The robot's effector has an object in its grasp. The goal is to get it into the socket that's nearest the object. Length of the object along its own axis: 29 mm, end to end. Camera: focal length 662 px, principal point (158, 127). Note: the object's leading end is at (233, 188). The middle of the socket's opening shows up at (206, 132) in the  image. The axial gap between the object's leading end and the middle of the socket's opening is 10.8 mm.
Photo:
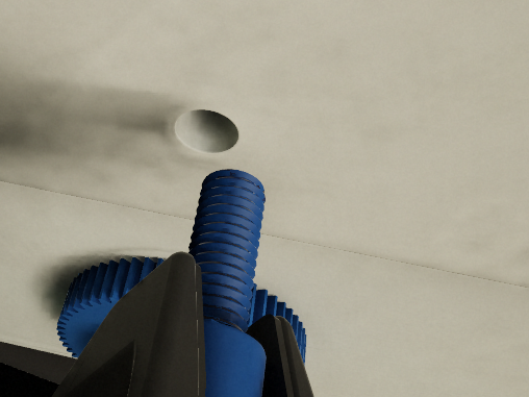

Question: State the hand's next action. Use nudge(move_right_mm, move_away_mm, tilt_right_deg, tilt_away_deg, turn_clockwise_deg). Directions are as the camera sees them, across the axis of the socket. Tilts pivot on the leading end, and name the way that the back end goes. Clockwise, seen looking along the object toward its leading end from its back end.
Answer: nudge(-5.0, 2.9, 0, -2, 0)
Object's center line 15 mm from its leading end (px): (215, 296)
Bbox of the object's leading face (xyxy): [202, 169, 266, 206]
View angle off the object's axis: 55°
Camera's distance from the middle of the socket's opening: 9.4 cm
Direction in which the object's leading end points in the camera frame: [0.21, -0.76, 0.62]
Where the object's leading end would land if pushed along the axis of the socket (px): (244, 125)
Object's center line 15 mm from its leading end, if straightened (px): (216, 295)
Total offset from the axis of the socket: 6 mm
